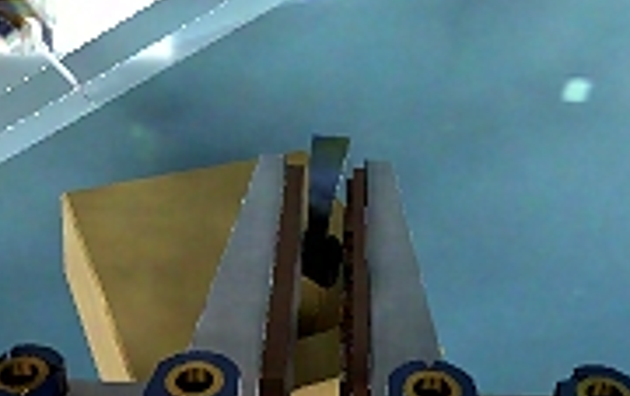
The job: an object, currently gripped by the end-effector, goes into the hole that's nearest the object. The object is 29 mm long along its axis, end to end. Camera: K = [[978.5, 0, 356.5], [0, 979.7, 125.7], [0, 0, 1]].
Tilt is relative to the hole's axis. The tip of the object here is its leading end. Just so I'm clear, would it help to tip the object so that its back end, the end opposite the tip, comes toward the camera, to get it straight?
Yes
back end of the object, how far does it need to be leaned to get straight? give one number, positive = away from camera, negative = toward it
-3°
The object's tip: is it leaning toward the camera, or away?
toward
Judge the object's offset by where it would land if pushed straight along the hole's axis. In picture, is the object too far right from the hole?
Yes
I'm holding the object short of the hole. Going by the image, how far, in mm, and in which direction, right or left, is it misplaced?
1.5 mm, right
